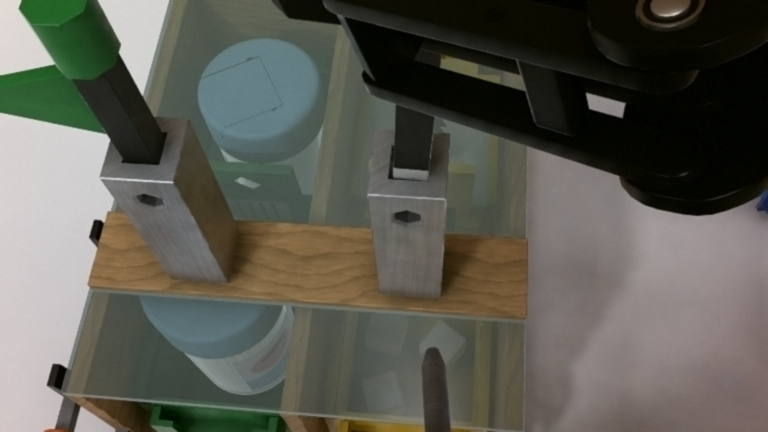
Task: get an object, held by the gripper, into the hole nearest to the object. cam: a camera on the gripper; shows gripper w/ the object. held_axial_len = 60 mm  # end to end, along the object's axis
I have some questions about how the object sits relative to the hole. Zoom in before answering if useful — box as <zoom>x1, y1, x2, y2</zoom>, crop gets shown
<zoom>240, 72, 600, 432</zoom>
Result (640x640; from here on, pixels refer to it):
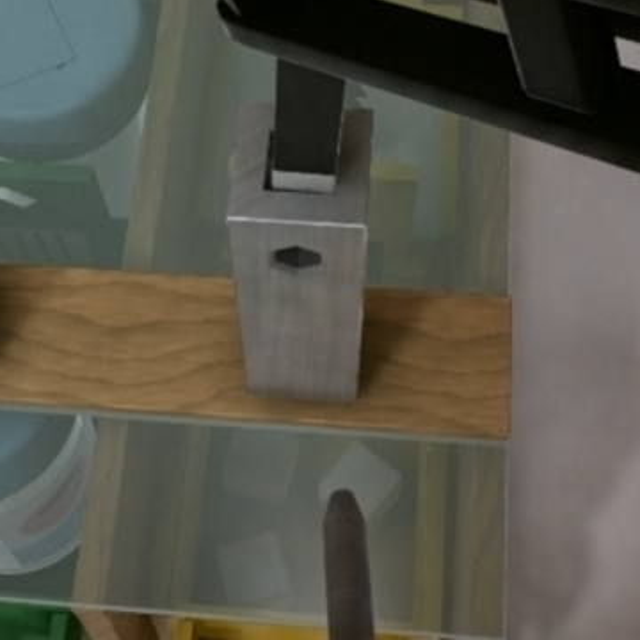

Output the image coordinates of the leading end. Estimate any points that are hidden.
[342, 494]

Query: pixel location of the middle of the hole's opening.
[297, 260]

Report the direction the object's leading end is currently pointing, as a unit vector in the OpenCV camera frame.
[-0.01, -0.70, 0.71]

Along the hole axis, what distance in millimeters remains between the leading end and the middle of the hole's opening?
35 mm

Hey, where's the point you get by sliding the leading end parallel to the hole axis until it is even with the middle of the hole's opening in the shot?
[357, 270]

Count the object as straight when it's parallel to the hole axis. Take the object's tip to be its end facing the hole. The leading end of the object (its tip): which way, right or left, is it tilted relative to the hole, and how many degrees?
Left, 6°

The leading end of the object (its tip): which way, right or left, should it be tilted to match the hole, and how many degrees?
Right, 6°

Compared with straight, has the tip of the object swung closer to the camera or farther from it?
farther

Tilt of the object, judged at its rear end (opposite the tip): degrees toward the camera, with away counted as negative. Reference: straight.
18°

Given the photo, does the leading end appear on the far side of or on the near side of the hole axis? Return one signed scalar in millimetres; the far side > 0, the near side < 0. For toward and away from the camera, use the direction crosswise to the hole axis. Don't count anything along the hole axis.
2

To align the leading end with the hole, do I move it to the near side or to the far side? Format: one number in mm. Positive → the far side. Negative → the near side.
-2
